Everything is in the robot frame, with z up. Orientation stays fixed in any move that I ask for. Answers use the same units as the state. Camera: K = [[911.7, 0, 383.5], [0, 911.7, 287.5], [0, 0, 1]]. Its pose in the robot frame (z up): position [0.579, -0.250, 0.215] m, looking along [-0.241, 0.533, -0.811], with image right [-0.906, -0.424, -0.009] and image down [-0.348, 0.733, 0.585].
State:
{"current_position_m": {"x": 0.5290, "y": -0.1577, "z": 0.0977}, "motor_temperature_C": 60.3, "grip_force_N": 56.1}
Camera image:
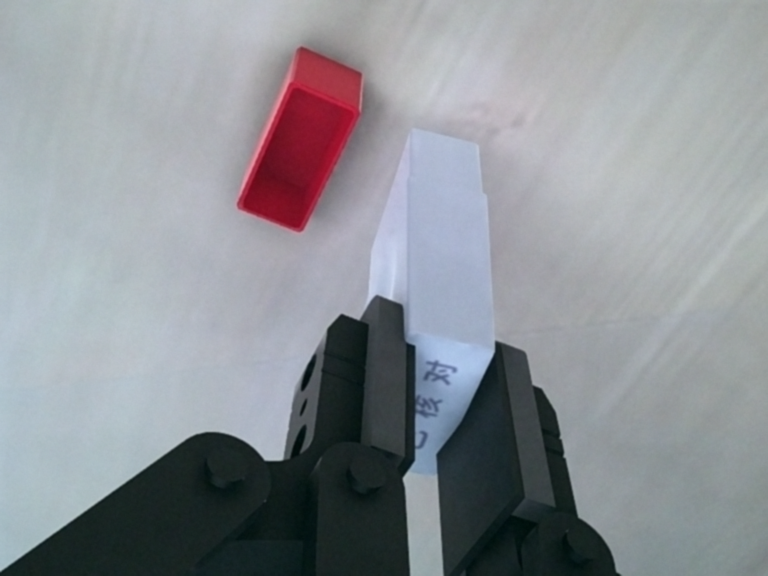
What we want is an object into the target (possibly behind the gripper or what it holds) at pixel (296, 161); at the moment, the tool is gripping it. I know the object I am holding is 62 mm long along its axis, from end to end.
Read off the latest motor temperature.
60.3 C

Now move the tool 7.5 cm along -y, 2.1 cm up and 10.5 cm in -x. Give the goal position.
{"x": 0.4240, "y": -0.2327, "z": 0.1187}

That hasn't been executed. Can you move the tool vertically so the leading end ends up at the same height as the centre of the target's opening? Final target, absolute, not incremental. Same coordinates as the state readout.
{"x": 0.5290, "y": -0.1577, "z": 0.0798}
